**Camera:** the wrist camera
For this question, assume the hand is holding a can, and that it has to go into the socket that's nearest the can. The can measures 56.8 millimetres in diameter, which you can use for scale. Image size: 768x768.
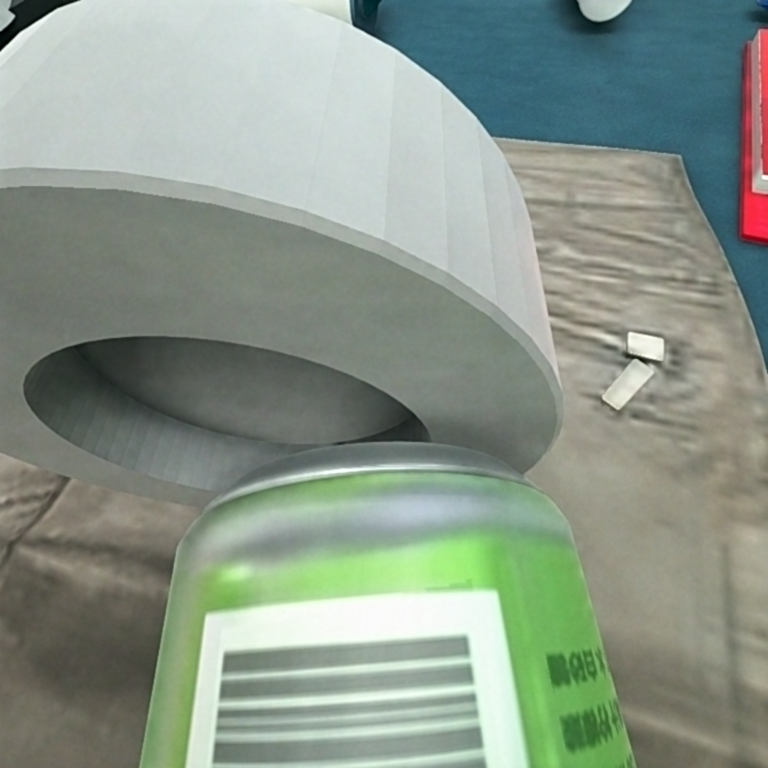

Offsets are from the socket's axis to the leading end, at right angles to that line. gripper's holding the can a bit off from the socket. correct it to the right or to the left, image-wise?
to the left

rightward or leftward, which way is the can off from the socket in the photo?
rightward

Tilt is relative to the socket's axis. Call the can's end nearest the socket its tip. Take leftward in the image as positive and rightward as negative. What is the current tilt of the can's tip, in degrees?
5.8°

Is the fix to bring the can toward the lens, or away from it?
Toward the lens, 3.3 mm.

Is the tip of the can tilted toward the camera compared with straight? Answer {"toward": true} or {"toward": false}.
{"toward": false}

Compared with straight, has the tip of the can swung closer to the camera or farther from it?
farther

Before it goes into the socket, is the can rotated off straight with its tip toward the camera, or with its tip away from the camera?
It's rotated with its tip away from the camera.
